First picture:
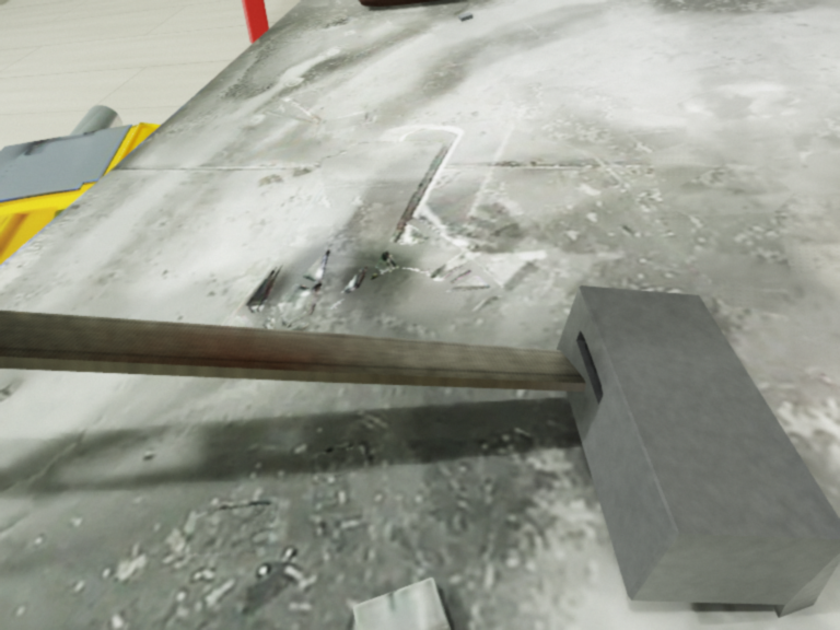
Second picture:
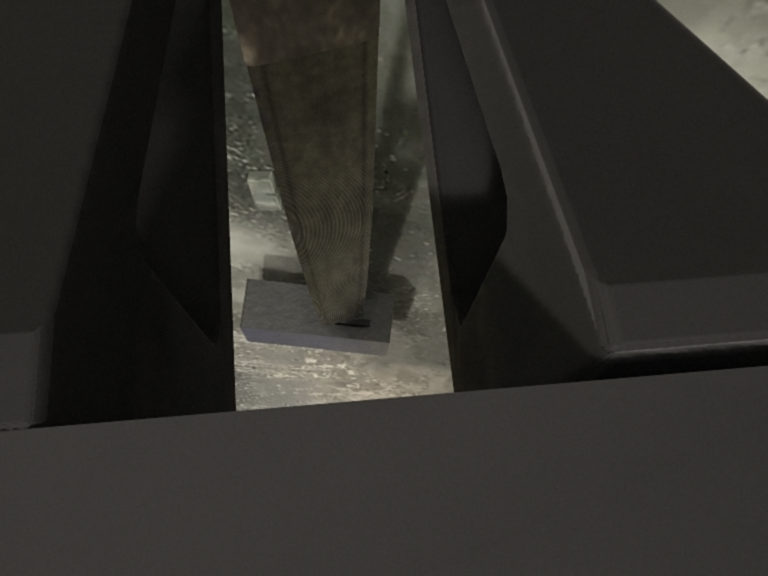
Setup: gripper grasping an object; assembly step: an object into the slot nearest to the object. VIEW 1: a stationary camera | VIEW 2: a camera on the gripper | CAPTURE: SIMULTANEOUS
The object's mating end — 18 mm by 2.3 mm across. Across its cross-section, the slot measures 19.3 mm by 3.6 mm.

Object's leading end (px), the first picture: [571, 368]
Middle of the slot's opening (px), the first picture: [589, 364]
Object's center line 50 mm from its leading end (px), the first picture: [325, 353]
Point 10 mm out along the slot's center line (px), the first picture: [543, 361]
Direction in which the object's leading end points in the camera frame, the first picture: [0.99, 0.07, 0.12]
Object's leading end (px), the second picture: [341, 319]
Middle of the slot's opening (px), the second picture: [346, 321]
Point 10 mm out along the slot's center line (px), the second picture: [346, 315]
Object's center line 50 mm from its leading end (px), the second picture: [338, 287]
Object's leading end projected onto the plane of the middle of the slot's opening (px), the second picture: [342, 321]
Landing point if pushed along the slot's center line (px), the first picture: [592, 370]
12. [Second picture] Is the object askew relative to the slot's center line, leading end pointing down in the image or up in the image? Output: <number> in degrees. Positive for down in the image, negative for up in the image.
0
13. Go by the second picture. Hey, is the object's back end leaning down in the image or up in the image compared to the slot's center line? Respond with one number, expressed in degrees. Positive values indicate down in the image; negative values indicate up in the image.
0
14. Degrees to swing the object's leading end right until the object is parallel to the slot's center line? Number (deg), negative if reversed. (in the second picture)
-1
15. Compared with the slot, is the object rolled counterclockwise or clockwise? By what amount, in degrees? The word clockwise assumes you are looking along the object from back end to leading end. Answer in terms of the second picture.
Counterclockwise, 21°
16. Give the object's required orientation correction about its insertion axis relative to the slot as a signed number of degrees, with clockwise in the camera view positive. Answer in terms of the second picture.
21°
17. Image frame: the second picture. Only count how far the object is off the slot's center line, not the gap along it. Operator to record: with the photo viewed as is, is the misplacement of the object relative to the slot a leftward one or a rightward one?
Leftward
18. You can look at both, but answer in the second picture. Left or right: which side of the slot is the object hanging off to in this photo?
left
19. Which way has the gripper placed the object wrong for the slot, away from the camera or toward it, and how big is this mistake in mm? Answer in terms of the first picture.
Toward the camera, 1.6 mm.
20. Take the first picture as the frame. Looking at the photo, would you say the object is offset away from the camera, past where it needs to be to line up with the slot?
No
